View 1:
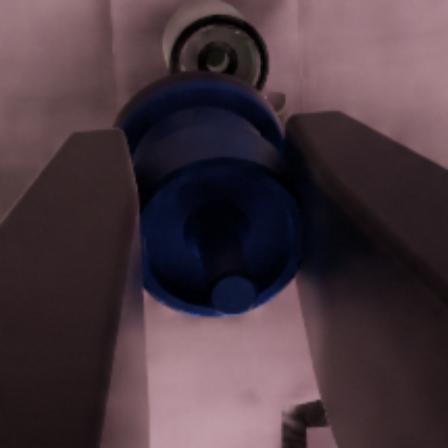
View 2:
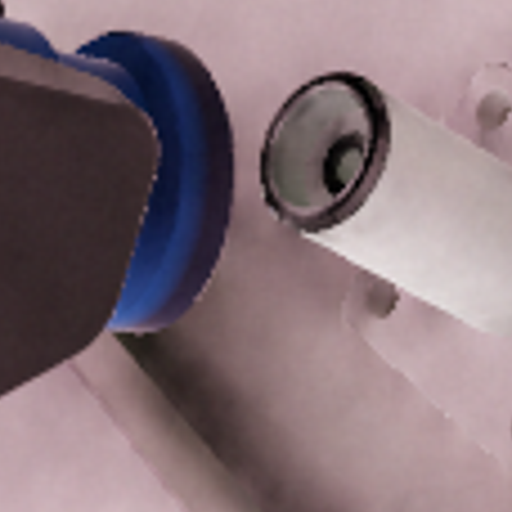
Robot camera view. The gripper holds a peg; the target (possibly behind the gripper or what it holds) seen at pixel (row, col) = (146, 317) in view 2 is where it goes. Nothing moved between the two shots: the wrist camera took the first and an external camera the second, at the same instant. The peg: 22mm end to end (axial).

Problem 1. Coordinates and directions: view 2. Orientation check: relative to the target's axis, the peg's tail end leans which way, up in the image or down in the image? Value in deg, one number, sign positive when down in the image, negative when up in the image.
15

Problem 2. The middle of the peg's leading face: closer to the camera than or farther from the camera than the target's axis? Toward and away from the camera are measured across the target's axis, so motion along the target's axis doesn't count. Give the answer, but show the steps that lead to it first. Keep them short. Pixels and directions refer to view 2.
Leading end at (152, 182), target at (317, 146)
Gap along the axis ≈ 5.3 mm
Pushed straight on, it lands at (227, 222)
Its miss has a component of 48.5 px farther from the camera
Scale that way ≈ 13.47 px/mm
Offset = 48.5 / 13.47 = 3.6 mm
=> Farther
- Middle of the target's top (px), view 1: (219, 65)
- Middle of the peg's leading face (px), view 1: (194, 149)
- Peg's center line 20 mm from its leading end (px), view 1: (229, 278)
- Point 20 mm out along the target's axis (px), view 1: (243, 104)
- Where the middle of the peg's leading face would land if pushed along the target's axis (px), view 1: (190, 137)
